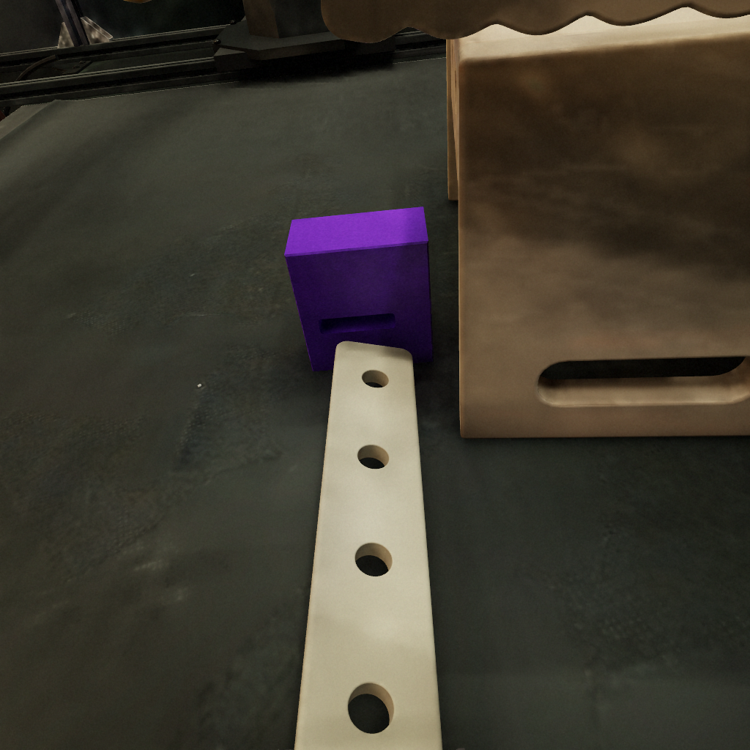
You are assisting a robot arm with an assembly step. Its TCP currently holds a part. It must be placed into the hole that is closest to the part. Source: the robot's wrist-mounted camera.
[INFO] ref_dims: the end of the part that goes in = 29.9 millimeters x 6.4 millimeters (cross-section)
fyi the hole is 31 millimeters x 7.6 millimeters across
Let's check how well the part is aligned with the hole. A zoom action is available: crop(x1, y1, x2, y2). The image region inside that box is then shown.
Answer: crop(170, 250, 510, 590)
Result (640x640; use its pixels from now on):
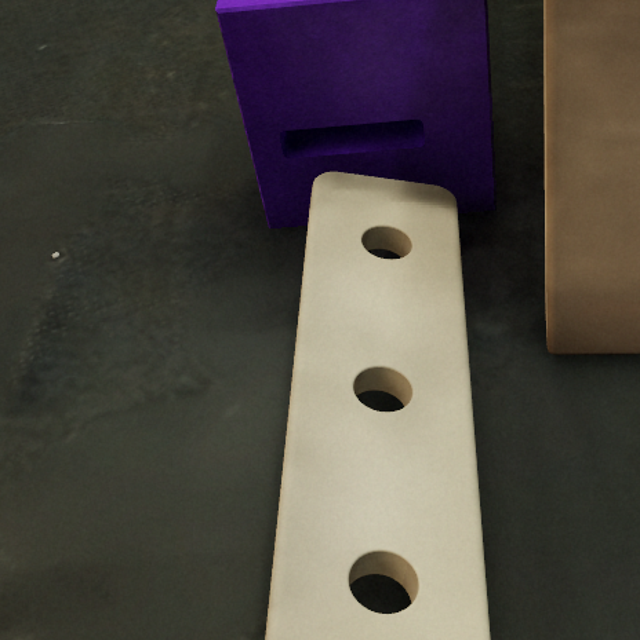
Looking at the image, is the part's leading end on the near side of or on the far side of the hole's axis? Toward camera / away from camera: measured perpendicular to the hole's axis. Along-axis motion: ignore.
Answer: Far side
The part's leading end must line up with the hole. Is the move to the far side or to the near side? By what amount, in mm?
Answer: 3 mm to the near side
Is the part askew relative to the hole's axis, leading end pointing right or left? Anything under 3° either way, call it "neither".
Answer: neither
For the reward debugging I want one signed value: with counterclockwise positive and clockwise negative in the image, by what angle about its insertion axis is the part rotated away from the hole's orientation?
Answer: -15°
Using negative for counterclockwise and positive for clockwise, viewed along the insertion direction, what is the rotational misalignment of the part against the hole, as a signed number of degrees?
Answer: +15°
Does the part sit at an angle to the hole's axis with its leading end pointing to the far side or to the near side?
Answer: Far side
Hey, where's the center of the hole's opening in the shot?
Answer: (352, 139)
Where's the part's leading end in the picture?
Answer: (382, 187)
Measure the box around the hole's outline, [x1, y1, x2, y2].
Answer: [278, 118, 425, 159]
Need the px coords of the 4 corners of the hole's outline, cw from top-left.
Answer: (278, 131), (422, 118), (425, 146), (284, 159)
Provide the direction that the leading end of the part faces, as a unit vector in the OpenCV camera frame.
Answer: [0.01, -0.64, 0.77]
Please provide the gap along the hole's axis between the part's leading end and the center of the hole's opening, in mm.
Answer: 12
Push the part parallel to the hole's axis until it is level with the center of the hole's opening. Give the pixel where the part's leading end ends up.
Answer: (382, 152)
